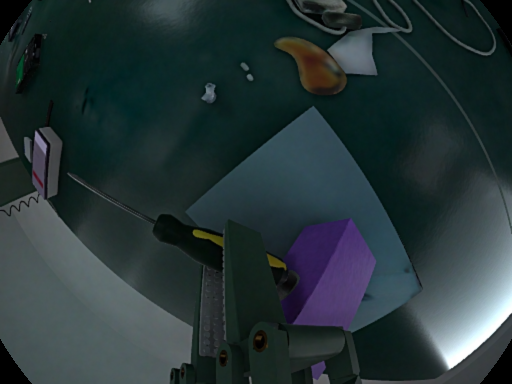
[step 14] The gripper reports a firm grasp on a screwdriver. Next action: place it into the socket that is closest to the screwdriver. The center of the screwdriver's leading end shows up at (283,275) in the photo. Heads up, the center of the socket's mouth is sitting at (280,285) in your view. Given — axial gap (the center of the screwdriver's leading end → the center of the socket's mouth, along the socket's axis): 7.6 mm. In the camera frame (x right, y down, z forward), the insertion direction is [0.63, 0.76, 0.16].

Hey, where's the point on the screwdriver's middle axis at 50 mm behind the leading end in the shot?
(221,252)
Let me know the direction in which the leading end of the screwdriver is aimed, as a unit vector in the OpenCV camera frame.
[0.81, 0.46, 0.36]
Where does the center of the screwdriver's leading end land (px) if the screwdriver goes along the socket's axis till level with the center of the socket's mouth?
(289,281)
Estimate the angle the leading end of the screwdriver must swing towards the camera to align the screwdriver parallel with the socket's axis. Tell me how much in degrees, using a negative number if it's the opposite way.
9.0
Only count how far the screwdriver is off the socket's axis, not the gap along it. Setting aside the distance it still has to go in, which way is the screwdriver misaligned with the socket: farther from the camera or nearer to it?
Nearer
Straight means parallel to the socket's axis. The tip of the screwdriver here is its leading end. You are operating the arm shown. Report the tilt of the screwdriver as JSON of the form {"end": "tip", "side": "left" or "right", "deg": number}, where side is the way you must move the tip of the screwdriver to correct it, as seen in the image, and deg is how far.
{"end": "tip", "side": "left", "deg": 21.9}
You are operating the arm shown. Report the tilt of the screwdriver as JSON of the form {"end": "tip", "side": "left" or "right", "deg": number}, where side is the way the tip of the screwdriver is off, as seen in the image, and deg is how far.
{"end": "tip", "side": "right", "deg": 21.9}
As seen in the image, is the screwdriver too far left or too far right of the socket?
Too far right
